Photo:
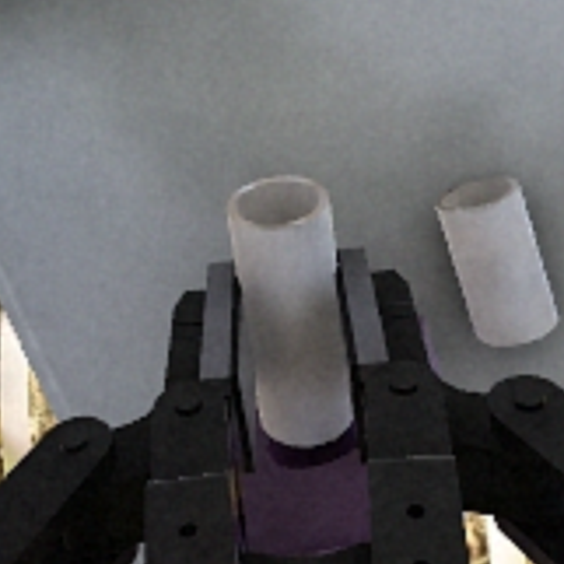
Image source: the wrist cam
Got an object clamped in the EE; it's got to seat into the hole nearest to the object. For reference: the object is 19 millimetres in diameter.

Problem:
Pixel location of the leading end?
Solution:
x=306, y=412

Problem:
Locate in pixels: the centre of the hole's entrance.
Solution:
x=318, y=435

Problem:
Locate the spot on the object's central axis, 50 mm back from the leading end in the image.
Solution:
x=277, y=201

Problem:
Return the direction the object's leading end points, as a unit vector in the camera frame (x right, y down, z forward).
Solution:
[0.15, 0.90, 0.41]

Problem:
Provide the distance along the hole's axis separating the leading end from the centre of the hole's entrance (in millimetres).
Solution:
6.5 mm

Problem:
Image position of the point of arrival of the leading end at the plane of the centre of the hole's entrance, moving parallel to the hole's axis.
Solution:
x=316, y=440

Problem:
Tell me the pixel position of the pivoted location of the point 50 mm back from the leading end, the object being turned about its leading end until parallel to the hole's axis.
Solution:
x=229, y=189

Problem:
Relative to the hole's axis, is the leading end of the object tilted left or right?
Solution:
Left

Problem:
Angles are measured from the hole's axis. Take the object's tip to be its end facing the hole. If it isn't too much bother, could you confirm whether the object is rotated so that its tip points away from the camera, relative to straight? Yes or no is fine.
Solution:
Yes

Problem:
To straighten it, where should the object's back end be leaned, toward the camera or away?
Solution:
It should be leaned away from the camera.

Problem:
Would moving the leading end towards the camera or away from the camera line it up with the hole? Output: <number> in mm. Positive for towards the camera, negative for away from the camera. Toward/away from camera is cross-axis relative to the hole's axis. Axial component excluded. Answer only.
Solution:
-1.6
